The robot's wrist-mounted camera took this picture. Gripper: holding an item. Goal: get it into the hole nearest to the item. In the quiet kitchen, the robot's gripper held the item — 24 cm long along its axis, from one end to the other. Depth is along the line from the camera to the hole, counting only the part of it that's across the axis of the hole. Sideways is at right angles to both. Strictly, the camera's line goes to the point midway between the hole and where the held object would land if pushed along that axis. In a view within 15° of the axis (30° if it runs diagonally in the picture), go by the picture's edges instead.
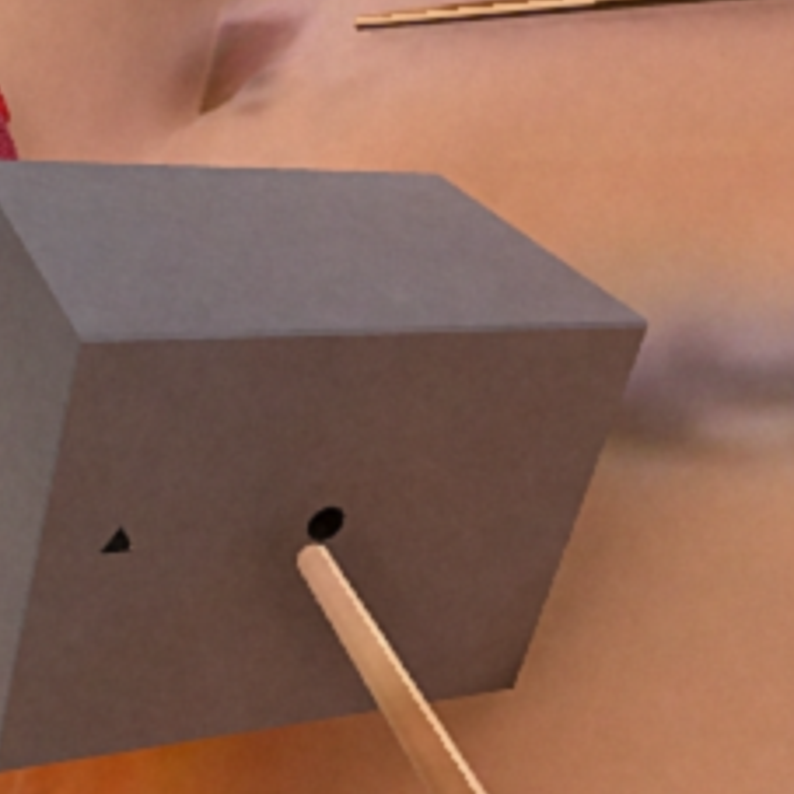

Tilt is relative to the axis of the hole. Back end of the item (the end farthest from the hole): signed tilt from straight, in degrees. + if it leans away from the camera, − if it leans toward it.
-12°
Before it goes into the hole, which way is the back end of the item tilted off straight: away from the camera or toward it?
The back end is tilted 12° toward the camera.
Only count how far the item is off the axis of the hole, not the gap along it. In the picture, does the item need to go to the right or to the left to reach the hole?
It needs to go to the right.
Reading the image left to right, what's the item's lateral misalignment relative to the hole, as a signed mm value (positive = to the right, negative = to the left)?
-3.8 mm
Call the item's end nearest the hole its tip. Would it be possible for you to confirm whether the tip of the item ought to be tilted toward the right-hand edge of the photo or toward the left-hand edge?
It ought to be tilted toward the left-hand edge.
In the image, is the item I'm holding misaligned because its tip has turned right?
Yes
